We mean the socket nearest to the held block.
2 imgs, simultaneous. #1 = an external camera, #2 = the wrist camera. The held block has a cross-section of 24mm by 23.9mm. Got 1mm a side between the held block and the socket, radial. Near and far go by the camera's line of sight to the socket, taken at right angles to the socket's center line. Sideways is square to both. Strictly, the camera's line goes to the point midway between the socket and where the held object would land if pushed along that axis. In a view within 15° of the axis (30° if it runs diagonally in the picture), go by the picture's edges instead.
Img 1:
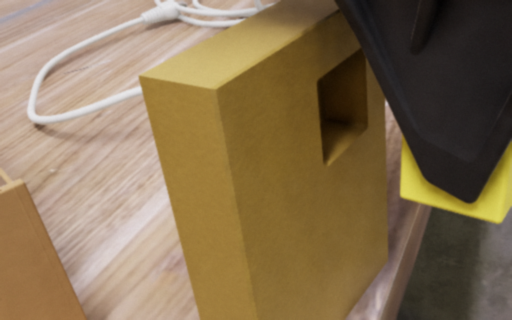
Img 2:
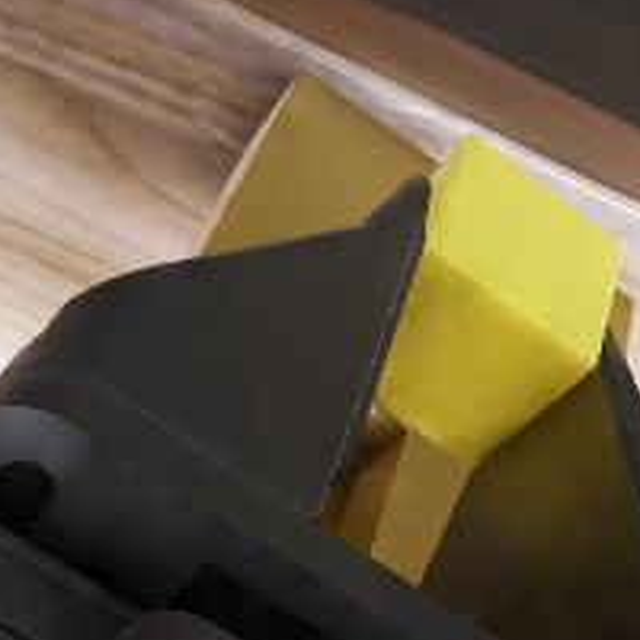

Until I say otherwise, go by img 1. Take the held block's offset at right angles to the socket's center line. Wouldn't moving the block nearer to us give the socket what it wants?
No
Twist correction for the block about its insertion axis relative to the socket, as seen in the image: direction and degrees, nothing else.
counterclockwise 3°
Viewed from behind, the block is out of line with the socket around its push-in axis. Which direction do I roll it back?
Counterclockwise
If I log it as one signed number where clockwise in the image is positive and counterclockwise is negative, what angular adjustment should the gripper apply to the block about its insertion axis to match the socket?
-3°
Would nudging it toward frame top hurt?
No
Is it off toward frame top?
No
